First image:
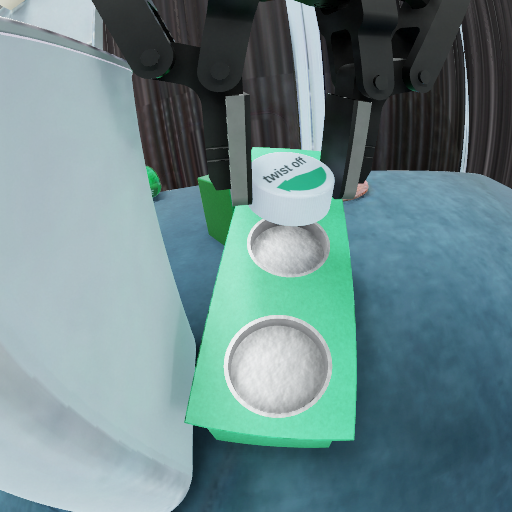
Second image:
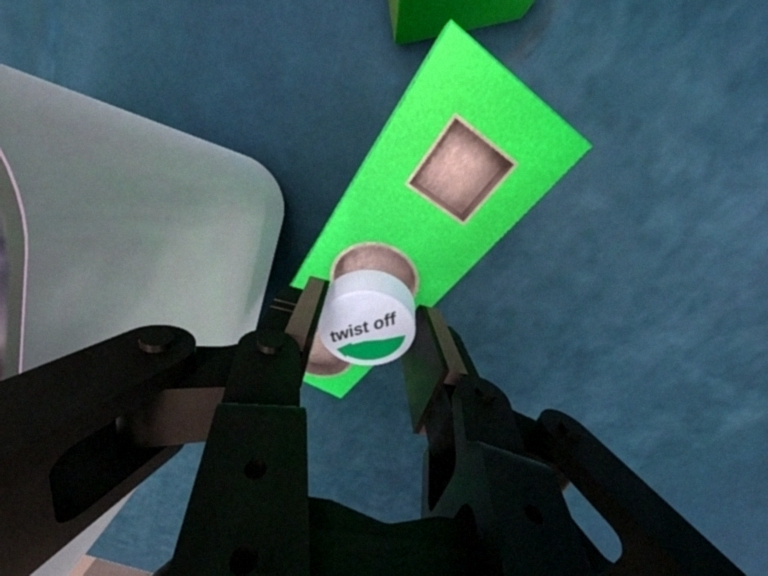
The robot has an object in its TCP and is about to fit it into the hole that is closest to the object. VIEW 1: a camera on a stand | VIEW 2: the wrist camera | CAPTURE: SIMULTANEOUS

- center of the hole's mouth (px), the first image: [288, 241]
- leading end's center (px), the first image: [288, 197]
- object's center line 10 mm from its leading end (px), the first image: [291, 176]
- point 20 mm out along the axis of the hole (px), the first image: [291, 208]
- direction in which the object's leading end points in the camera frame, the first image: [-0.02, 0.65, 0.76]
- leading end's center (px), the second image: [368, 309]
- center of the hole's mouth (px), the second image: [374, 281]
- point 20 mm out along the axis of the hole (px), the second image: [368, 312]
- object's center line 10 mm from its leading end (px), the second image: [367, 327]
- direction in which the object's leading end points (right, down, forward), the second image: [0.00, -0.55, 0.83]
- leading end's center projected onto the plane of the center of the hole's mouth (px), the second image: [375, 274]
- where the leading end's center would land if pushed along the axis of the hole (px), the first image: [285, 235]
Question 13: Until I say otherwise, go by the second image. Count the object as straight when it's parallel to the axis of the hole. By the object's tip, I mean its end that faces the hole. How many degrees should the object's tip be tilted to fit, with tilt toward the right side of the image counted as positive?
4.3°
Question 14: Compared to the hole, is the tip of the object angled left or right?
Left.
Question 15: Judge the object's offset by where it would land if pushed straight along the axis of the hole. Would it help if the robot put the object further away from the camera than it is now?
Yes
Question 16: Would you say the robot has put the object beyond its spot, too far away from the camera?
No
